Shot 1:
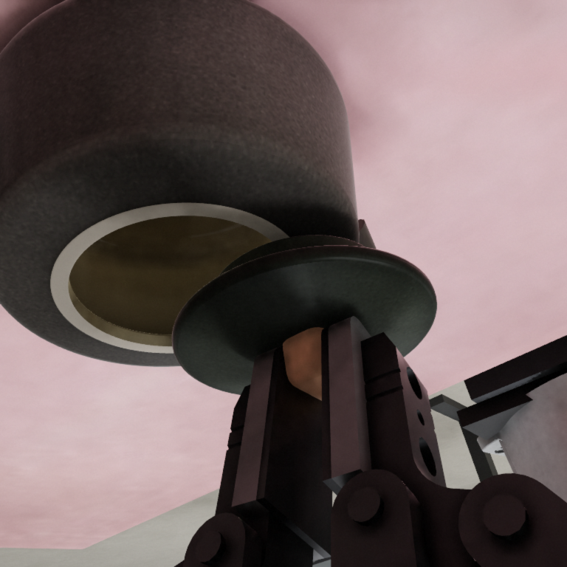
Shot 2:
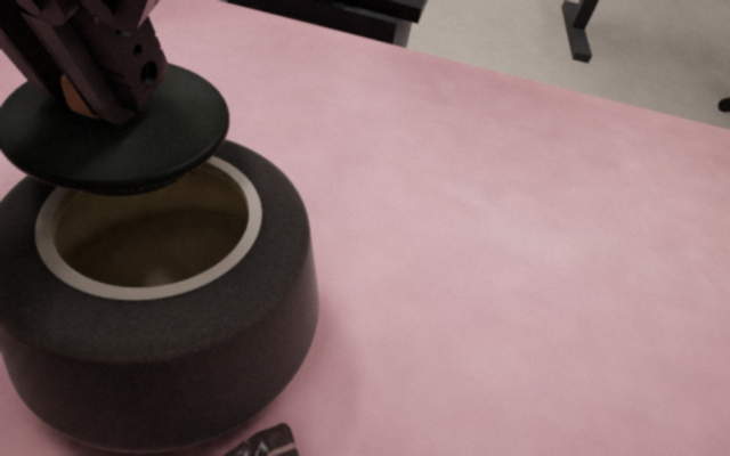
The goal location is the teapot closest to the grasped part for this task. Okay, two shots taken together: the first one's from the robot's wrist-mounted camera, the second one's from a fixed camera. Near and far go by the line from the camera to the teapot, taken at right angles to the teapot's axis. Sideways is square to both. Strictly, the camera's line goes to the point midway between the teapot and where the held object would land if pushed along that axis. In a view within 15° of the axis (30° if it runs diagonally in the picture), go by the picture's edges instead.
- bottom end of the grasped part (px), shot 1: (297, 292)
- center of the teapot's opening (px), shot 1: (183, 291)
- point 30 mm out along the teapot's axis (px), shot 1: (191, 410)
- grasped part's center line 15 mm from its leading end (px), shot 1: (308, 346)
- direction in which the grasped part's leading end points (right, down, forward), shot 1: [-0.14, -0.80, 0.58]
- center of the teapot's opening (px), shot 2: (155, 212)
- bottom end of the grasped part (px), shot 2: (128, 148)
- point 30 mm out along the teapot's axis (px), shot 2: (135, 123)
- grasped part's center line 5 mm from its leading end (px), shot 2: (125, 135)
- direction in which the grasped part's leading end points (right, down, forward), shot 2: [-0.17, 0.66, 0.73]
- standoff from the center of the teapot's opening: 2 mm
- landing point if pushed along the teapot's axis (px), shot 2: (129, 154)
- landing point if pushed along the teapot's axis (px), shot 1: (296, 284)
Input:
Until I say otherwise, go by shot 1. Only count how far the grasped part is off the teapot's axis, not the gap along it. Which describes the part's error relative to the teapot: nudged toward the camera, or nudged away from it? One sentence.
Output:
It's nudged away from the camera.
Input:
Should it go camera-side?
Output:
Yes.
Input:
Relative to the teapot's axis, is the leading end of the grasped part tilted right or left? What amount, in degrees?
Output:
0.8 degrees right
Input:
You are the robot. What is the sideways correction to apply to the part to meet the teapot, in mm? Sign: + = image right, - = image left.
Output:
-27 mm
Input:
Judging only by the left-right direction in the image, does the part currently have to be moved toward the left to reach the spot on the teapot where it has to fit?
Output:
Yes
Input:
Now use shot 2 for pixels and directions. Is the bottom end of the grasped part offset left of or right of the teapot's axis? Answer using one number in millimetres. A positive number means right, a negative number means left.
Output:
-3
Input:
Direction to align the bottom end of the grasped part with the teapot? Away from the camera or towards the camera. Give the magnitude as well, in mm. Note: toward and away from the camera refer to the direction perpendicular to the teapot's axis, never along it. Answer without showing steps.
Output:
27 mm towards
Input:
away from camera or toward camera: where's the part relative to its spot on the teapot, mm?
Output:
away from camera, 27 mm
